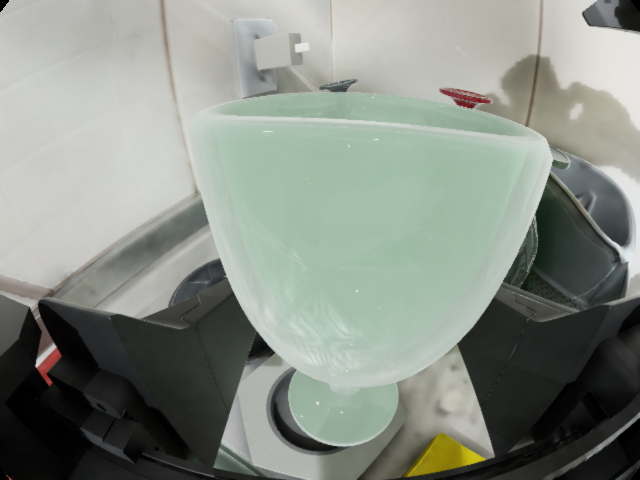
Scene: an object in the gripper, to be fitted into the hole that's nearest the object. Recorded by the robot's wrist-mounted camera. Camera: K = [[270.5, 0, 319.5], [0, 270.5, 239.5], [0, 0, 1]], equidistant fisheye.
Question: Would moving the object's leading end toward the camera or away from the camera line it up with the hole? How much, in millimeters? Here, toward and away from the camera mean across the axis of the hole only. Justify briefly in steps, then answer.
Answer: Leading end at [343, 395], hole at [318, 405]
Gap along the axis ≈ 31.1 mm
Pushed straight in, it lands at [341, 408]
Its miss has a component of 3.8 px toward the camera
Scale that way ≈ 1.3 px/mm
Offset = 3.8 / 1.3 = 2.9 mm
Final answer: 2.9 mm away

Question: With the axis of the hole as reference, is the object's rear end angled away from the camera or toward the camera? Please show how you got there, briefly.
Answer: If it were straight, the object would be seen about 18° from end-on
It's seen about 23° from end-on
Its rear end leans 23 - 18 = 5° away from the camera, so its leading end points toward the camera
Final answer: away

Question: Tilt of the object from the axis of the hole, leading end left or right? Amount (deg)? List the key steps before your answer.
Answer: Leading end at [343, 395]
50 mm back along its center line: [349, 353]
If it were straight, that would be at [347, 362]
The difference has a component of 2.8 px right
At about 2.22 px/mm, that's 2.8 / 2.22 = 1.3 mm
Its rear end leans asin(1.3 / 50) = 1° that way, so its leading end points left
Final answer: 1° left

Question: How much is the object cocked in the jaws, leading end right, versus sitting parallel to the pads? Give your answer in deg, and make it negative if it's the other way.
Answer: 0
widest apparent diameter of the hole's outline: 97 px
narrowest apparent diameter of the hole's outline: 87 px
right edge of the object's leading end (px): [396, 392]
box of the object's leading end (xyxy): [288, 352, 396, 446]
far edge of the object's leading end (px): [341, 352]
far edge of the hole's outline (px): [319, 363]
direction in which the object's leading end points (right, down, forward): [0.01, 0.83, 0.56]
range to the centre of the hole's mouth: 20.2 cm
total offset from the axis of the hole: 16.2 mm
